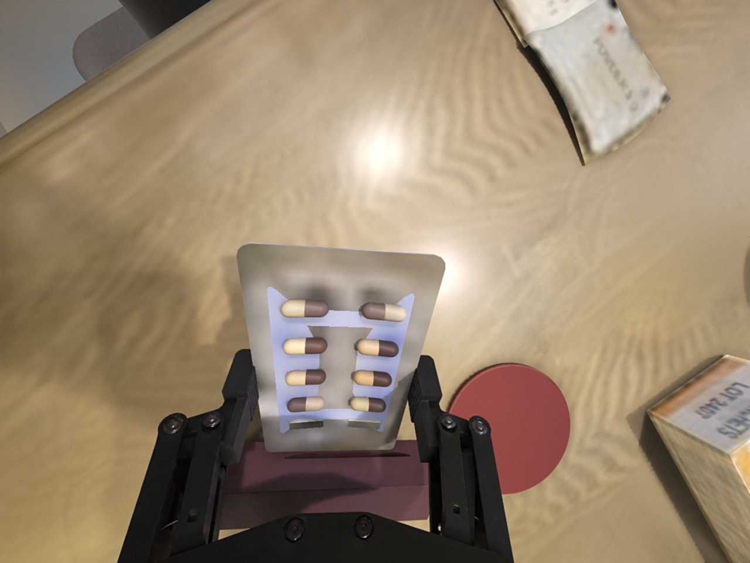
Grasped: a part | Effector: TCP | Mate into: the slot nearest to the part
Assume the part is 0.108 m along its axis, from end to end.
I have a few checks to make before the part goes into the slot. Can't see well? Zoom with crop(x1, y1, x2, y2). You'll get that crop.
crop(190, 230, 490, 530)
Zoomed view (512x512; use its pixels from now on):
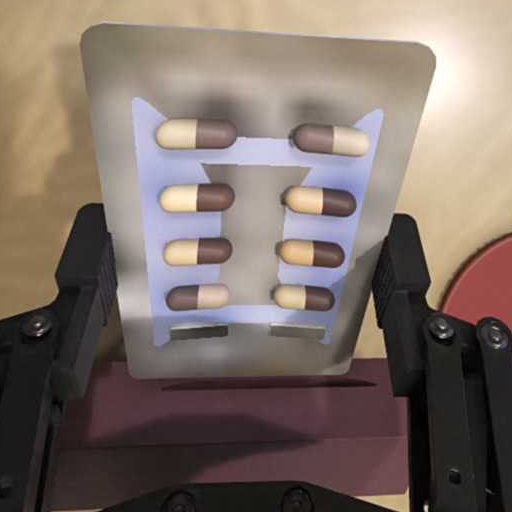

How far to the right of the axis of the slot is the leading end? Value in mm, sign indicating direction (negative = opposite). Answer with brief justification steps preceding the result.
Leading end at (241, 376), slot at (271, 383)
Gap along the axis ≈ 3.1 mm
Pushed straight in, it lands at (241, 383)
Its miss has a component of 30.9 px to the left
Scale that way ≈ 3.58 px/mm
Offset = 30.9 / 3.58 = 8.6 mm
Answer: -8.6

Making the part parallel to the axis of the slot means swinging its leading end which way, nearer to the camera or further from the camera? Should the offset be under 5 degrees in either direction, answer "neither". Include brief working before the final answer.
If it were straight, the part would be seen about 30° from end-on
It's seen about 27° from end-on
Its back end leans 30 - 27 = 3° nearer to the camera, so its leading end points further from the camera
Answer: neither
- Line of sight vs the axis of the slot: 30 degrees
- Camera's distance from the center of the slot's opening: 17.2 cm
